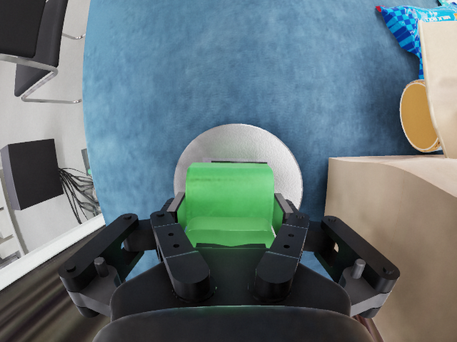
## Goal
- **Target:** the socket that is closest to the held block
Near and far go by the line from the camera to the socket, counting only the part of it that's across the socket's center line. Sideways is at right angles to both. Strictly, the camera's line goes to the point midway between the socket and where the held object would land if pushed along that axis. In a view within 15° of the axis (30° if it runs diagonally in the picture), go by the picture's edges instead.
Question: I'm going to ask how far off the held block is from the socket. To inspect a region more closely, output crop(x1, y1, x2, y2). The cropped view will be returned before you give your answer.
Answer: crop(160, 130, 310, 280)
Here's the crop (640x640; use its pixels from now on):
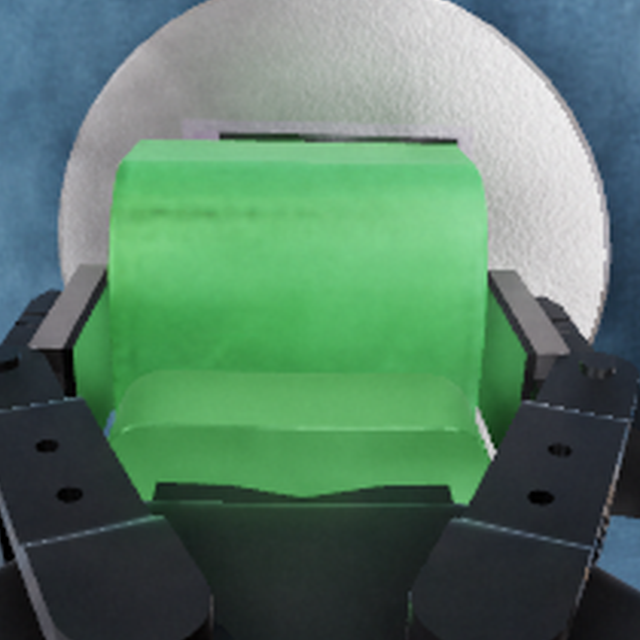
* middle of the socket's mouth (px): [323, 264]
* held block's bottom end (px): [295, 292]
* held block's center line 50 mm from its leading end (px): [297, 404]
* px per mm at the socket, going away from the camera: 3.9
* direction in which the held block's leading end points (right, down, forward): [0.00, -0.22, 0.98]
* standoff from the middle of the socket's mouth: 34.2 mm
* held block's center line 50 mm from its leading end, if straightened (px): [242, 394]
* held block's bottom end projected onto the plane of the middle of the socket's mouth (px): [318, 247]
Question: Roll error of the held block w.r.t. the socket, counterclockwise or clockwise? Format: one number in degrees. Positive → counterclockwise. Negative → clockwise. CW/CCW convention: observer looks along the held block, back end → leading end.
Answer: -1.1
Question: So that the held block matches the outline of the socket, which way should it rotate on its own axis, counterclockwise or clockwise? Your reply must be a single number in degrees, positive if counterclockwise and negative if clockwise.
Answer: 1.1
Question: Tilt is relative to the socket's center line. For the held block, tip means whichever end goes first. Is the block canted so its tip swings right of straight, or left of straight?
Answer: Left
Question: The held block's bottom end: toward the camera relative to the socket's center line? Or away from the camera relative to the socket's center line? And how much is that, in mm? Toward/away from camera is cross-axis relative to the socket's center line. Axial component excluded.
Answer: toward, 3.4 mm
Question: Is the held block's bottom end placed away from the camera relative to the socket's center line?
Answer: no
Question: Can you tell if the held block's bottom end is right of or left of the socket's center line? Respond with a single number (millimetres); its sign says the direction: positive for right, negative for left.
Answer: -2.9
